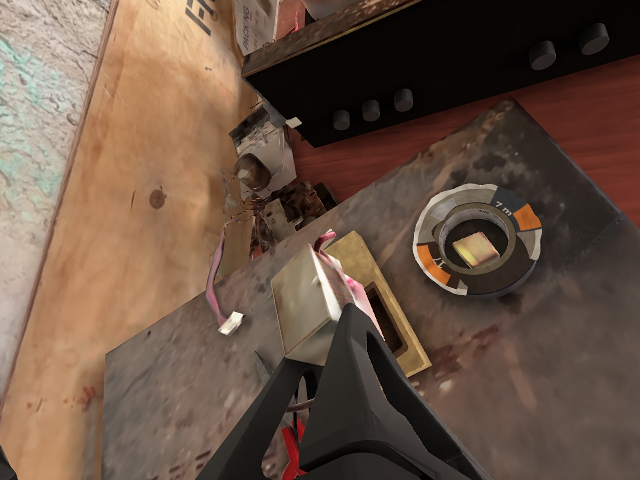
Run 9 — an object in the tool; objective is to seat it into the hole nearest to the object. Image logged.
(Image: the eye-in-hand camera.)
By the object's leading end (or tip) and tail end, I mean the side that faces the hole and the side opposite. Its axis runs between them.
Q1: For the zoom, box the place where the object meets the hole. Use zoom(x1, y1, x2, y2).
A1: zoom(270, 230, 440, 400)
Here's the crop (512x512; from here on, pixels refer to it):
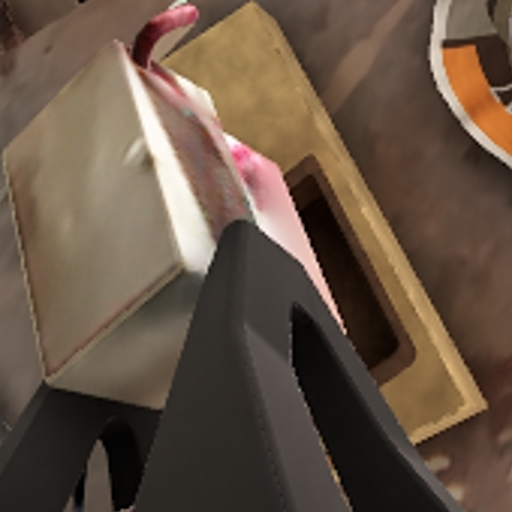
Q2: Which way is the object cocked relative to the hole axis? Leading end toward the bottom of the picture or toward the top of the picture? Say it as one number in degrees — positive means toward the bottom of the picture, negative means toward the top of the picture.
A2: 2
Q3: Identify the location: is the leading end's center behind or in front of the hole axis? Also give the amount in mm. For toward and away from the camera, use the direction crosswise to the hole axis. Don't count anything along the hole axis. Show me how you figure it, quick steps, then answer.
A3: Leading end at (267, 281), hole at (307, 291)
Gap along the axis ≈ 18.7 mm
Pushed straight in, it lands at (305, 291)
Its miss has a component of 1.9 px away from the viewer
Scale that way ≈ 5.01 px/mm
Offset = 1.9 / 5.01 = 0.4 mm
Final answer: 0.4 mm behind
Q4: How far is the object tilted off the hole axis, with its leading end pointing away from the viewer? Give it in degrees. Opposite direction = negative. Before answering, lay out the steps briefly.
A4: If it were straight, the object would be seen about 23° from end-on
It's seen about 36° from end-on
Its tail end leans 36 - 23 = 13° away from the viewer, so its leading end points toward the viewer
Final answer: -13
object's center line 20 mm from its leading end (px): (197, 256)
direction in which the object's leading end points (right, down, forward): [0.64, 0.37, 0.67]
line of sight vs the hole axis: 21 deg
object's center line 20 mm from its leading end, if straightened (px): (219, 267)
